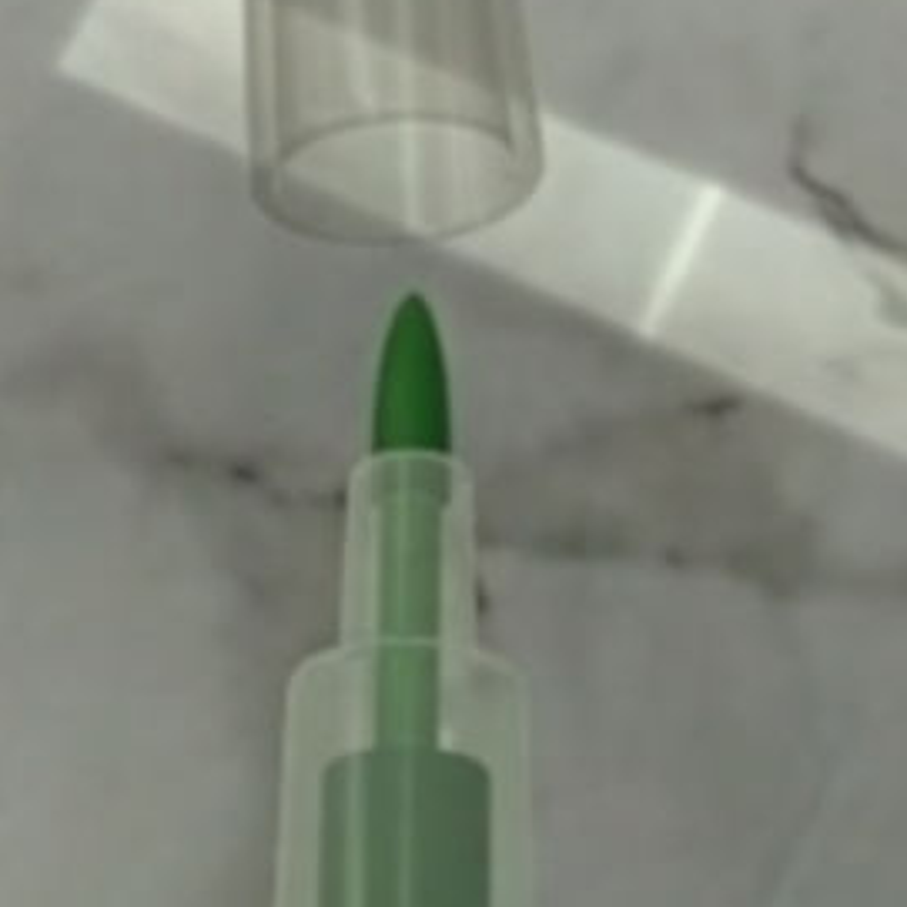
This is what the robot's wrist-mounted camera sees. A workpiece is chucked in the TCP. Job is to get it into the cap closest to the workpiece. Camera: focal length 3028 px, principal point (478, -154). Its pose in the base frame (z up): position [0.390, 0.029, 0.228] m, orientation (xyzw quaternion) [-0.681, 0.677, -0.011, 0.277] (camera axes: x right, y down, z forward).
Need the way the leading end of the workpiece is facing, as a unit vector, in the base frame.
[0.98, 0.13, -0.13]

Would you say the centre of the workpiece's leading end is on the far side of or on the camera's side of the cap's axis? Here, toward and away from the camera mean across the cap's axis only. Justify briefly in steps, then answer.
Leading end at (413, 292), cap at (396, 181)
Gap along the axis ≈ 5.4 mm
Pushed straight in, it lands at (401, 150)
Its miss has a component of 30.2 px towards the camera
Scale that way ≈ 13.48 px/mm
Offset = 30.2 / 13.48 = 2.2 mm
Answer: camera's side

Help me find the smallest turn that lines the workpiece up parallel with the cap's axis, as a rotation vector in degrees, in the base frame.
[1, -1, 5]

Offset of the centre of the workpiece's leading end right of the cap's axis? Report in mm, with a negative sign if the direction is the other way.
+0.3

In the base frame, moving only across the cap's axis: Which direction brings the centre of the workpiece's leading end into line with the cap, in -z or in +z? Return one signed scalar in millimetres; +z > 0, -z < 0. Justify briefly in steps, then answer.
Move right ≈ -0.3 mm, along [0.17, -0.92, -0.36]
Move away from the camera ≈ 2.2 mm, along [-0.18, 0.33, -0.93]
z: -0.3 × -0.36 + 2.2 × -0.93 = -1.9 mm
Answer: -1.9

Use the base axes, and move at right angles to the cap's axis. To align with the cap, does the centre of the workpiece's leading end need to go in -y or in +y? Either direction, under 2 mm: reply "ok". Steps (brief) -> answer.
Move right ≈ -0.3 mm, along [0.17, -0.92, -0.36]
Move away from the camera ≈ 2.2 mm, along [-0.18, 0.33, -0.93]
y: -0.3 × -0.92 + 2.2 × 0.33 = 1.0 mm
Answer: ok

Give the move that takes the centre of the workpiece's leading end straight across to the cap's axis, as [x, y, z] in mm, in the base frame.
[-0.5, 1.0, -2.0]
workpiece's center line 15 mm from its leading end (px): (407, 739)
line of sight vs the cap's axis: 62°
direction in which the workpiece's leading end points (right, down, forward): [0.00, -0.84, 0.54]
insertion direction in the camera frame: [-0.09, -0.83, 0.55]
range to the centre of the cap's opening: 10.7 cm
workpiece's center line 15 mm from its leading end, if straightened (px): (450, 735)
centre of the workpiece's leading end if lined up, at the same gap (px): (408, 321)
